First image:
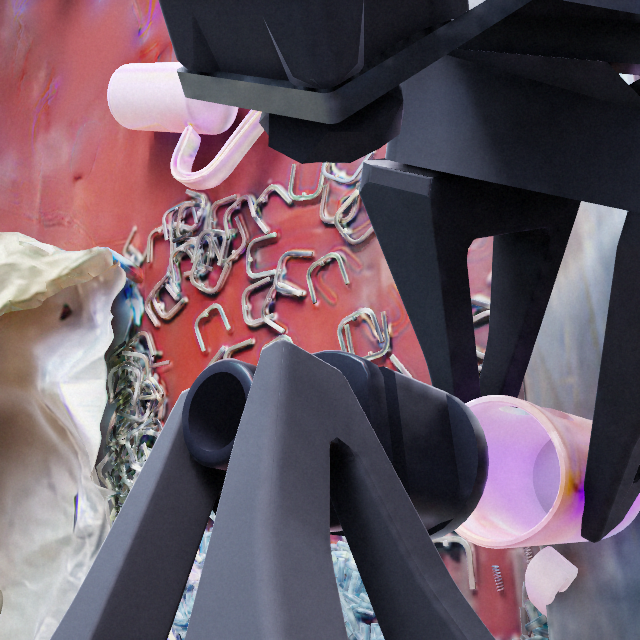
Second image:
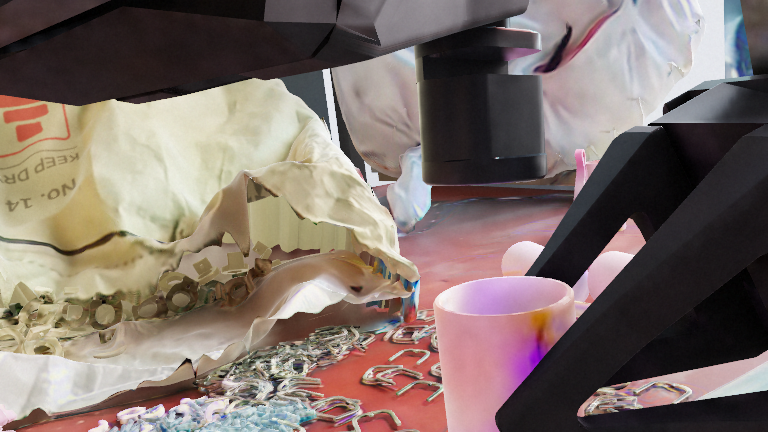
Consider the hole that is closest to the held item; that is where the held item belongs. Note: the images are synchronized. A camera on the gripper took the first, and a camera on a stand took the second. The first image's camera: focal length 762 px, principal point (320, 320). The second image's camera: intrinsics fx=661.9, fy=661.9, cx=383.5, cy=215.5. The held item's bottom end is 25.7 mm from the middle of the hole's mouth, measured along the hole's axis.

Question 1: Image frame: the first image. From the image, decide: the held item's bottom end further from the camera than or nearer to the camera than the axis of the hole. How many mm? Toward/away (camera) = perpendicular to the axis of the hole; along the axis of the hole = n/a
Further, 2.2 mm

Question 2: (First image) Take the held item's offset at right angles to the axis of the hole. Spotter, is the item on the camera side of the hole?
No
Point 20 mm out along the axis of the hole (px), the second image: (493, 206)
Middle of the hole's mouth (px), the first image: (492, 469)
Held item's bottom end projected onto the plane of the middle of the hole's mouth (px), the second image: (495, 292)

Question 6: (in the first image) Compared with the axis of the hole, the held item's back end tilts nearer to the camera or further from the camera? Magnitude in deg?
Further, 2°

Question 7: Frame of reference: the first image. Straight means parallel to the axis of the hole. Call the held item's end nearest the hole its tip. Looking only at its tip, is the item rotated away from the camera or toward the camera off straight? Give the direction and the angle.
Toward the camera, 2°

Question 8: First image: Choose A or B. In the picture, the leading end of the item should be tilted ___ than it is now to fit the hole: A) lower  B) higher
B

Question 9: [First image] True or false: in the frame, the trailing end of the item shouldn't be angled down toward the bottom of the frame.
False
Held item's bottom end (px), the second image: (484, 181)
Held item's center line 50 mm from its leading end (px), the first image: (230, 414)
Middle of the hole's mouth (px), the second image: (502, 294)
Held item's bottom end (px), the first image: (421, 463)
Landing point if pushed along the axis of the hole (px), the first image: (482, 469)
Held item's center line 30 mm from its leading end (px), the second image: (477, 43)

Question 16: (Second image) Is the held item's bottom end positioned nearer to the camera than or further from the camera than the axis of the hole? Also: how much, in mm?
Further, 1.8 mm

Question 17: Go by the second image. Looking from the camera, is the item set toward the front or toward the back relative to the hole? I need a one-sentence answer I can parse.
It is set toward the back.

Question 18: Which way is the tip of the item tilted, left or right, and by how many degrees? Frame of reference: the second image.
Left, 3 degrees
